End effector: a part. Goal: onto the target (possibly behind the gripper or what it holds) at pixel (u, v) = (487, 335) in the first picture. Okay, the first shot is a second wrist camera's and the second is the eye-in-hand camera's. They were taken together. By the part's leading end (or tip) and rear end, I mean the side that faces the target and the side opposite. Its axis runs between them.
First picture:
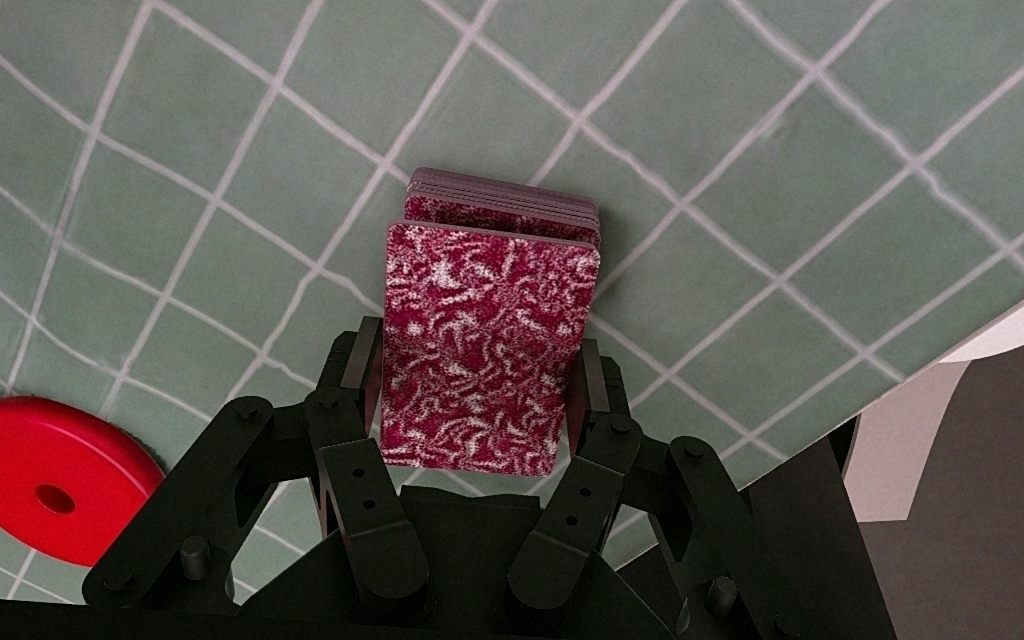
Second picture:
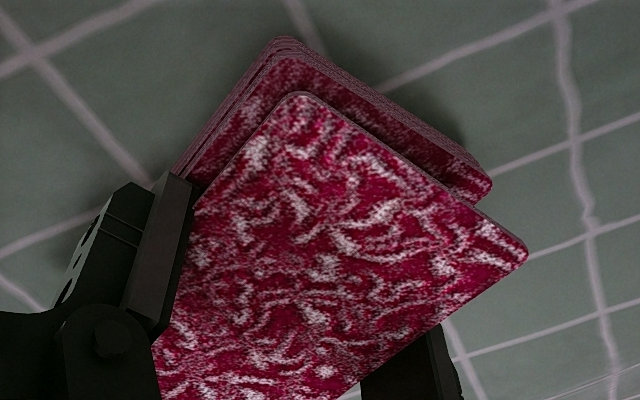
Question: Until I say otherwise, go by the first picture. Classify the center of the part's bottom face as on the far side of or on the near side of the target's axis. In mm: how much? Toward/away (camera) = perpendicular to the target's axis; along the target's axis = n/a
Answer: 0 mm
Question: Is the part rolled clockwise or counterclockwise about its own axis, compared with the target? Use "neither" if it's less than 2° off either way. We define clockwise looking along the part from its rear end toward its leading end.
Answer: neither
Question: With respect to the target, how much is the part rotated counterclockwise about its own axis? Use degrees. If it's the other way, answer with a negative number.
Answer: -0.2
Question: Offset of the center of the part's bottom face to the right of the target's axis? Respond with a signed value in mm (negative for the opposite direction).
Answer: 0
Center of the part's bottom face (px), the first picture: [478, 358]
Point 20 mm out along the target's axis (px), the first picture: [474, 371]
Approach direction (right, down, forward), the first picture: [0.15, -0.53, 0.84]
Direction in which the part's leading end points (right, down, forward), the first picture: [0.00, -0.54, 0.84]
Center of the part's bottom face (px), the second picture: [281, 304]
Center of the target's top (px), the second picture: [275, 257]
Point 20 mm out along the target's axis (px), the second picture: [284, 329]
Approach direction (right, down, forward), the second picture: [-0.15, -0.67, 0.73]
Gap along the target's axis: 13 mm
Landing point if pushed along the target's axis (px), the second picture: [275, 258]
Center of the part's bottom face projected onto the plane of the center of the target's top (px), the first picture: [486, 334]
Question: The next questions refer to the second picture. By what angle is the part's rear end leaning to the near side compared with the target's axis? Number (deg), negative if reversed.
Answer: 5.2
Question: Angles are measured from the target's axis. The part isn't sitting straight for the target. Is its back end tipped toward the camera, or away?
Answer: Toward
